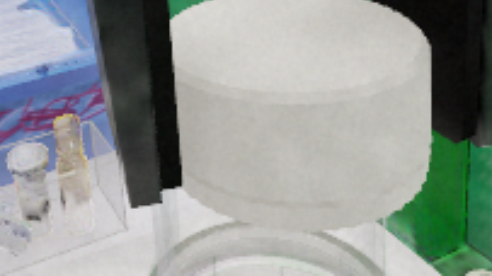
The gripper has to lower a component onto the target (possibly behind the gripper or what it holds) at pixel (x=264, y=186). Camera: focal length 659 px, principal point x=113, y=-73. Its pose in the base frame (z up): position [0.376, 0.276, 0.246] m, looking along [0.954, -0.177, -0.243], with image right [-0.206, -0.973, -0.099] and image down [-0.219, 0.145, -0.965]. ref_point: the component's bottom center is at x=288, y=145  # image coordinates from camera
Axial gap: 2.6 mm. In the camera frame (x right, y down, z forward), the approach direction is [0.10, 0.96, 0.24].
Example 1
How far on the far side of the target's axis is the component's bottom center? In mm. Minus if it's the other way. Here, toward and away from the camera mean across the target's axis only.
6.4

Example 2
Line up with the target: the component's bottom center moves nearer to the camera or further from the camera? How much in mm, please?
nearer, 6.4 mm

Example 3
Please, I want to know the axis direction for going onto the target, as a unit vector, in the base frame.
[0.00, 0.00, -1.00]

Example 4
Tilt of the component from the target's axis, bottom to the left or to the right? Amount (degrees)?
0°

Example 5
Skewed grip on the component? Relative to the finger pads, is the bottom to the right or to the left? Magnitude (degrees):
0°

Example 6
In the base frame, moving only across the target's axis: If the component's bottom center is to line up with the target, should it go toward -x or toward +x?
-x

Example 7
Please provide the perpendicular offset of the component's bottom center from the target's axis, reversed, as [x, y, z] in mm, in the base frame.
[-4.3, 6.1, 0.0]

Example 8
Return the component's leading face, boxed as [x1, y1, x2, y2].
[162, 85, 428, 233]

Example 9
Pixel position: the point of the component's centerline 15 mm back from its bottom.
x=285, y=54

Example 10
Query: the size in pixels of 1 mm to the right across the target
7.1

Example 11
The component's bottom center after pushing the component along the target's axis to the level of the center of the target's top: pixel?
x=289, y=160

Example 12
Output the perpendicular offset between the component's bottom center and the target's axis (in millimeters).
7.5 mm
